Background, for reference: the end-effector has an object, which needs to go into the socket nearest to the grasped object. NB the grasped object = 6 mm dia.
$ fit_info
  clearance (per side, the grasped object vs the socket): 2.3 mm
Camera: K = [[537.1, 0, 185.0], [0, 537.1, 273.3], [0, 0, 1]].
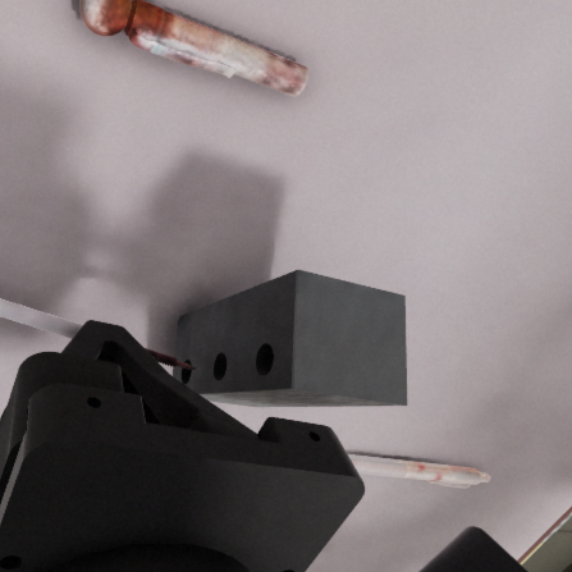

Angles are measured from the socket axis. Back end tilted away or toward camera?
away

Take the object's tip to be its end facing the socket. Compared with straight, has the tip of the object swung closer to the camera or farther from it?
closer

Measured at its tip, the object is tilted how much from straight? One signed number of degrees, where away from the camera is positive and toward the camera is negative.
-10°

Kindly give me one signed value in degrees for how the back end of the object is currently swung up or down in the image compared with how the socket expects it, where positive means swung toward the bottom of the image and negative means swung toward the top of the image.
-8°

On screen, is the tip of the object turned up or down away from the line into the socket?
down

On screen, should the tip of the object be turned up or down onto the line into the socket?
up

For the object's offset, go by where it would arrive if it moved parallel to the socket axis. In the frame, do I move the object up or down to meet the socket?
up

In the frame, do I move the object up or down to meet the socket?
up

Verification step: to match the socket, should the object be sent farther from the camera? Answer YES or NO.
NO
